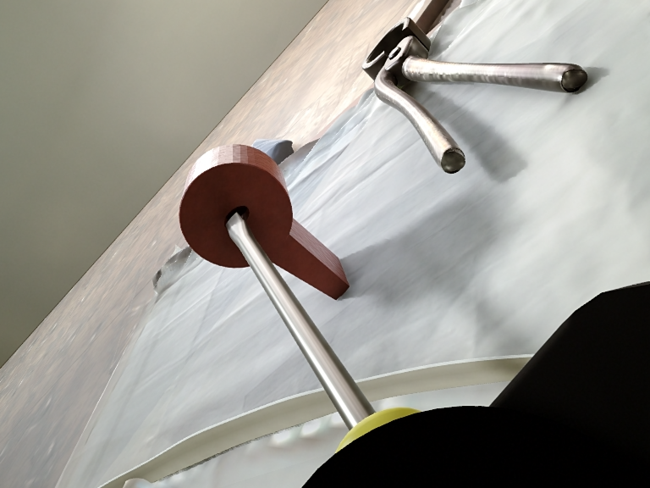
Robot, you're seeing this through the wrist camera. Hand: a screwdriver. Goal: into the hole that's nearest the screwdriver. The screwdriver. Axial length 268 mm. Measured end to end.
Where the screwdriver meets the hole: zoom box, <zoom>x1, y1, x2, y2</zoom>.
<zoom>190, 190, 290, 290</zoom>
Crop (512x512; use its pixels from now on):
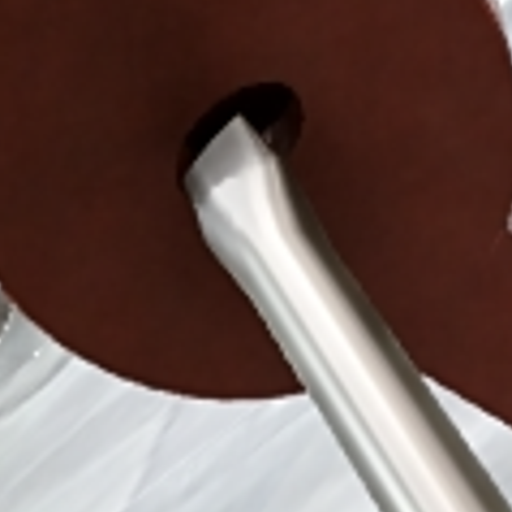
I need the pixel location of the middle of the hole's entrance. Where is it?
(239, 144)
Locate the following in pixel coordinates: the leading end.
(212, 149)
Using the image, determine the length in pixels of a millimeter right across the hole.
11.6
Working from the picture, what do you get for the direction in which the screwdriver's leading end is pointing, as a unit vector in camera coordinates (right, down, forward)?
[-0.35, -0.36, 0.86]
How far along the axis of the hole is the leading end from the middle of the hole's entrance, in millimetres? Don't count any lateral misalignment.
1.7 mm
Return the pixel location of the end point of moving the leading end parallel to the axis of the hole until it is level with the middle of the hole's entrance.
(212, 142)
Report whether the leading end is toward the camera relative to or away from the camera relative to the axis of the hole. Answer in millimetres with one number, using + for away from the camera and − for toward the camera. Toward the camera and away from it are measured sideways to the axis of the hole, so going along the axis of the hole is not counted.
-0.1
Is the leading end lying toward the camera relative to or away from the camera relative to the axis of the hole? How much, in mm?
0.1 mm toward
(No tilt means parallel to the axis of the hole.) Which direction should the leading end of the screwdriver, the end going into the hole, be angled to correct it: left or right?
right
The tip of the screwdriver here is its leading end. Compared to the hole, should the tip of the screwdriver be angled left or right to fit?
Right.
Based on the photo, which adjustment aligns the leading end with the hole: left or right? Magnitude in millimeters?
2.3 mm right
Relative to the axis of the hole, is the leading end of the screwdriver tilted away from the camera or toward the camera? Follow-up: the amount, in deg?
2° away
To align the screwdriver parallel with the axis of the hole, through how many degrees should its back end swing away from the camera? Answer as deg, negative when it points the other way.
2
